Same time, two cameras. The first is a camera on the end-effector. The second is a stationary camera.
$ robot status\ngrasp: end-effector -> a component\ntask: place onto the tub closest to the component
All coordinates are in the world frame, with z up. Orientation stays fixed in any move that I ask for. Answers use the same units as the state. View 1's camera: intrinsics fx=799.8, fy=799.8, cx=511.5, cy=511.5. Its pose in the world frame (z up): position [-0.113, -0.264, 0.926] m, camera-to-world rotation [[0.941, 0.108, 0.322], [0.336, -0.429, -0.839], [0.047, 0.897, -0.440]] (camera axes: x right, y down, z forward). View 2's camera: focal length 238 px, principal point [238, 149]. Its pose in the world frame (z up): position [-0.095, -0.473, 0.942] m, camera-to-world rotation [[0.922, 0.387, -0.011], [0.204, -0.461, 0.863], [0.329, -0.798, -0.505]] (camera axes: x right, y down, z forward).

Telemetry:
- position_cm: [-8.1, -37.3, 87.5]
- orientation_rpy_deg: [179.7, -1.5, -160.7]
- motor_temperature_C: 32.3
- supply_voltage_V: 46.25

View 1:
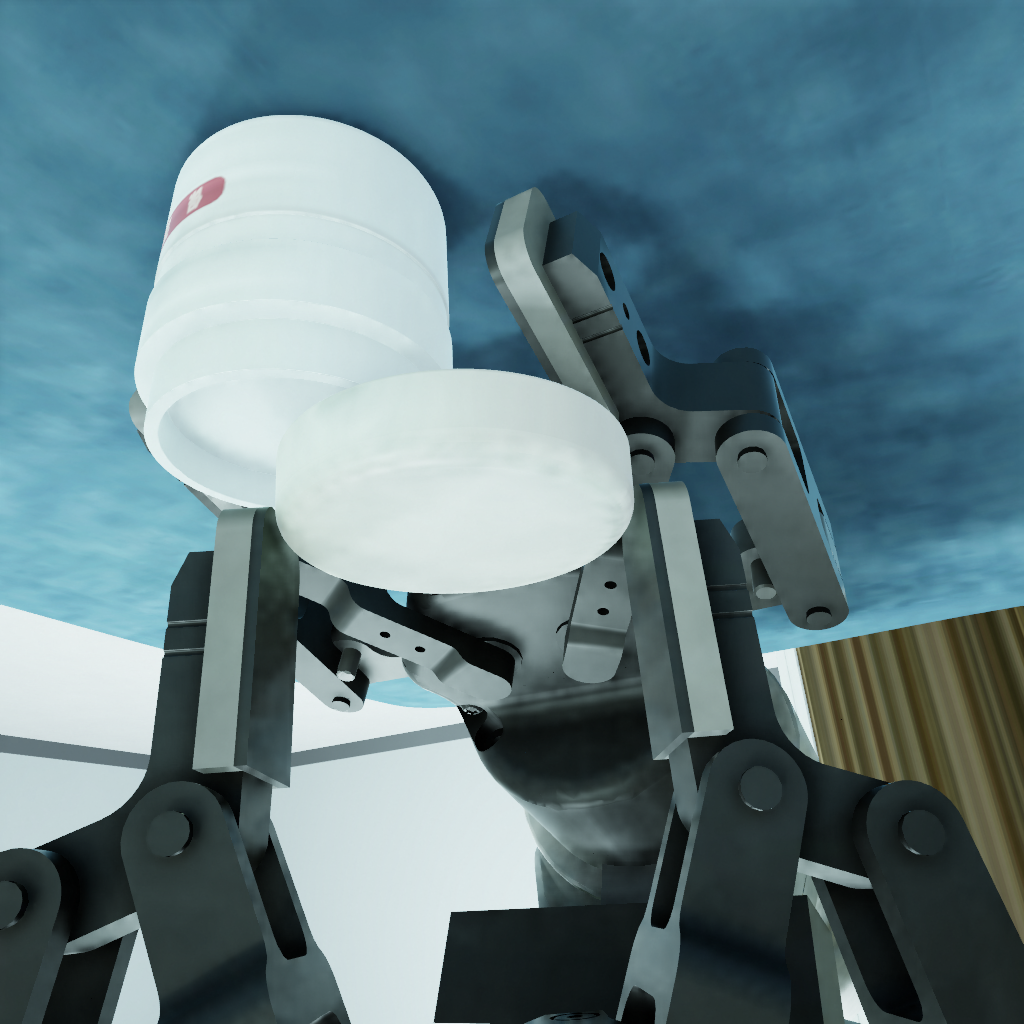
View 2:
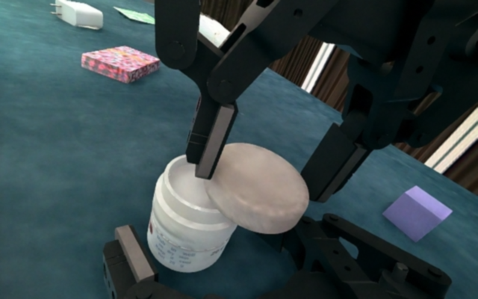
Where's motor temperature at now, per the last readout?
32.3 C
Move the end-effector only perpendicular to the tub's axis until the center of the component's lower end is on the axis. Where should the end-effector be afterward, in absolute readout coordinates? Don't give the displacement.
[-10.6, -37.8, 87.5]
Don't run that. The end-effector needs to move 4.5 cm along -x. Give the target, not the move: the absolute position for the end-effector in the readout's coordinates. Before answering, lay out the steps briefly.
Now at [-8.1, -37.3, 87.5]
Move by [-4.5, 0.0, 0.0]
x: -8.1 - 4.5 = -12.6
y: -37.3 + 0.0 = -37.3
z: 87.5 + 0.0 = 87.5
Answer: [-12.6, -37.3, 87.5]
